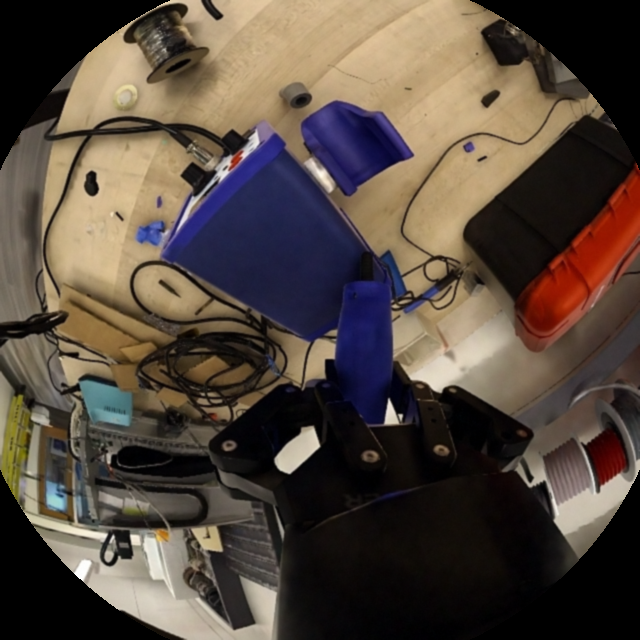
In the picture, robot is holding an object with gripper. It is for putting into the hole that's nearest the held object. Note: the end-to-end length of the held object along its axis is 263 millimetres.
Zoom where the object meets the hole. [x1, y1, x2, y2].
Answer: [130, 40, 460, 370]
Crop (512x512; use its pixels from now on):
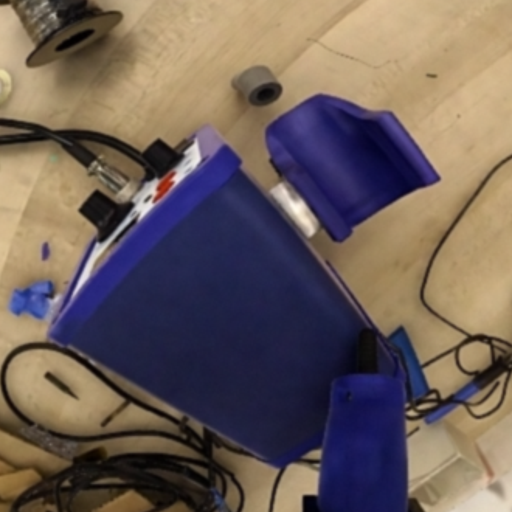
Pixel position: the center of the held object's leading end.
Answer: (367, 329)
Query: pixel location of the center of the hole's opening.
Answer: (265, 94)
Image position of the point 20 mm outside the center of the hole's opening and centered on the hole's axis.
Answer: (281, 119)
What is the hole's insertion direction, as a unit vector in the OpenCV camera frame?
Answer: [-0.39, -0.91, -0.13]
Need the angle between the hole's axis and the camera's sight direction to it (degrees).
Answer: 49.1°
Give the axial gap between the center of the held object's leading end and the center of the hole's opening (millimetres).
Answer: 133 mm
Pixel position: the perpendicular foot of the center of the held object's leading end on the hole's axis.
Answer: (385, 321)
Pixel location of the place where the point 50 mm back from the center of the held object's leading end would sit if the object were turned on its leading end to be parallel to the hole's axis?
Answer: (409, 434)
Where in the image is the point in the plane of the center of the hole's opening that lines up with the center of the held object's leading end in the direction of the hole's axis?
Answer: (253, 106)
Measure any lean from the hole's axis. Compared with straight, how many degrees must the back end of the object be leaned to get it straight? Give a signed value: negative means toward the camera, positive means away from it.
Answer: +20.8°
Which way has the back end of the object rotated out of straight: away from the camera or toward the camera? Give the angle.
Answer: Toward the camera, 20.8°
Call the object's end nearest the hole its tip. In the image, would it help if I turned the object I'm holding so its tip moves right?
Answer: No
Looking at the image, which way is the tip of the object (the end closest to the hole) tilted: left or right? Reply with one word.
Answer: right
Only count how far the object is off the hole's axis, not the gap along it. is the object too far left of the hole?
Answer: yes
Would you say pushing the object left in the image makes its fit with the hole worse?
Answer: Yes
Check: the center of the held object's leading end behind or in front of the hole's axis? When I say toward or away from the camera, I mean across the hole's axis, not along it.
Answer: behind
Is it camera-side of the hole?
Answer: No.
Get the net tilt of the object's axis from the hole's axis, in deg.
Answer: 29.5°
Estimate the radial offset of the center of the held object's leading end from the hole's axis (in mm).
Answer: 9 mm
